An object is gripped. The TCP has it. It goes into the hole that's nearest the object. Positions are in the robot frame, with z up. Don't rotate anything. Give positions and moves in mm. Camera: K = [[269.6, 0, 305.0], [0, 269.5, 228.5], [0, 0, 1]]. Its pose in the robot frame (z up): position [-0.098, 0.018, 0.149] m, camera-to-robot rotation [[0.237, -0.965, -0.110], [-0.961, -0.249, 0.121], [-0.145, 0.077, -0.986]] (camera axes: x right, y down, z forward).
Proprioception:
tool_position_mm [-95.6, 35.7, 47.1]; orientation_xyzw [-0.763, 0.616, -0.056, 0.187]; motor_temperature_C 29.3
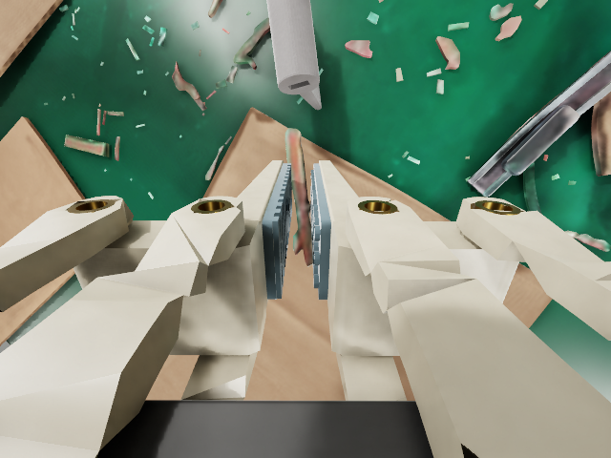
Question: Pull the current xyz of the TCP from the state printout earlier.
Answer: [-95.6, 35.7, 47.1]

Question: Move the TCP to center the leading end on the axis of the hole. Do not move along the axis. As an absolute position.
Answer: [-93.7, 30.9, 44.9]
